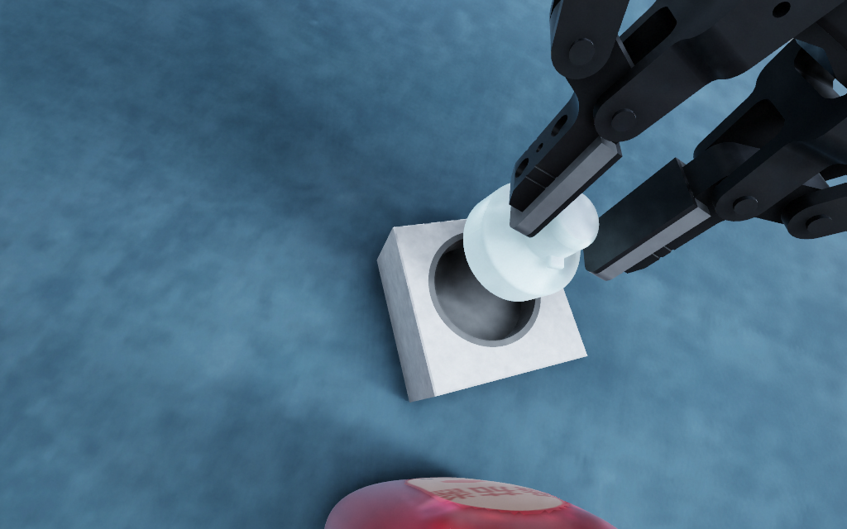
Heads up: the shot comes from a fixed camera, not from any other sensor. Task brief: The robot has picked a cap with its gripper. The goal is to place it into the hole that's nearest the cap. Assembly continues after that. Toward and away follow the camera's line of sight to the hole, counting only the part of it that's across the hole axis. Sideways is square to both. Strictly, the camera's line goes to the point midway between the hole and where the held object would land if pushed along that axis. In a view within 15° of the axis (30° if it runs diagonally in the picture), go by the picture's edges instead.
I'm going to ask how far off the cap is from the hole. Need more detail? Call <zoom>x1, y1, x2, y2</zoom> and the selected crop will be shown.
<zoom>360, 170, 620, 430</zoom>
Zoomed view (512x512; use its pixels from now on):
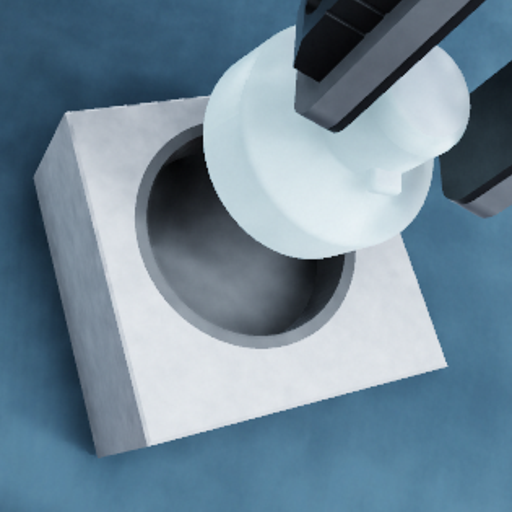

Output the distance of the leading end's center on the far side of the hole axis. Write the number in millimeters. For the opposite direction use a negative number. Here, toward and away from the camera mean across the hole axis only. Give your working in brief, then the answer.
Leading end at [297, 152], hole at [248, 228]
Gap along the axis ≈ 14.8 mm
Pushed straight in, it lands at [264, 179]
Its miss has a component of 43.2 px further from the camera
Scale that way ≈ 4.13 px/mm
Offset = 43.2 / 4.13 = 10.5 mm
So: 10.5

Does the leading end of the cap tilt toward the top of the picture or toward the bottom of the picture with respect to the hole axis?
up

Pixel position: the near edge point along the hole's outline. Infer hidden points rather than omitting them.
[172, 290]

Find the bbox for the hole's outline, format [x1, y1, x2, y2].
[146, 130, 344, 336]

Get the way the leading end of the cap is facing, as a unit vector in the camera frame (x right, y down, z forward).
[-0.39, 0.23, 0.89]

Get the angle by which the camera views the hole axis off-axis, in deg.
30

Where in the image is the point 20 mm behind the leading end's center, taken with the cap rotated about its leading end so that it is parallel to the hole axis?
[350, 107]
